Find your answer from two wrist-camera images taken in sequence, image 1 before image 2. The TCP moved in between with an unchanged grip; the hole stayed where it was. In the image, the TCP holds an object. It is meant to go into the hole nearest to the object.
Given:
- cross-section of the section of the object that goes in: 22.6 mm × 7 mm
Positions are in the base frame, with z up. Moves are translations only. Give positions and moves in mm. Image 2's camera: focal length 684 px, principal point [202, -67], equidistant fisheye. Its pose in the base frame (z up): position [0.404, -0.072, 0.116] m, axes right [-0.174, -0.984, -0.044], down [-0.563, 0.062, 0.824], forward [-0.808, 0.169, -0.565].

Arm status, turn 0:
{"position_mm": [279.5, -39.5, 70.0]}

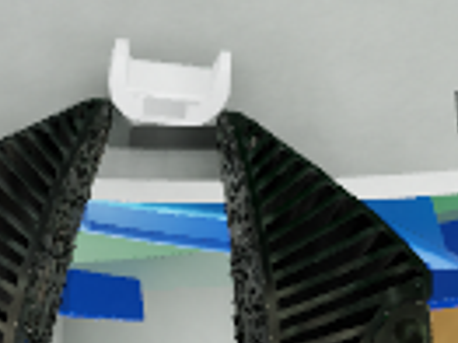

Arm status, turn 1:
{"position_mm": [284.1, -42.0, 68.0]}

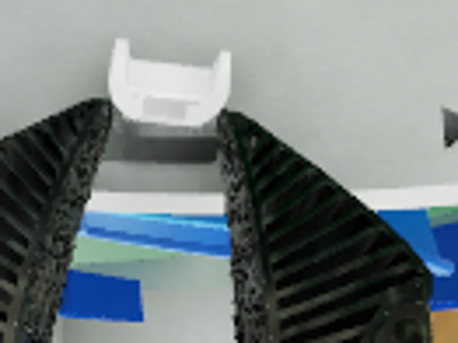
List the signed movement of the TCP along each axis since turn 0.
[4.6, -2.5, -2.0]
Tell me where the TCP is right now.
[284.1, -42.0, 68.0]
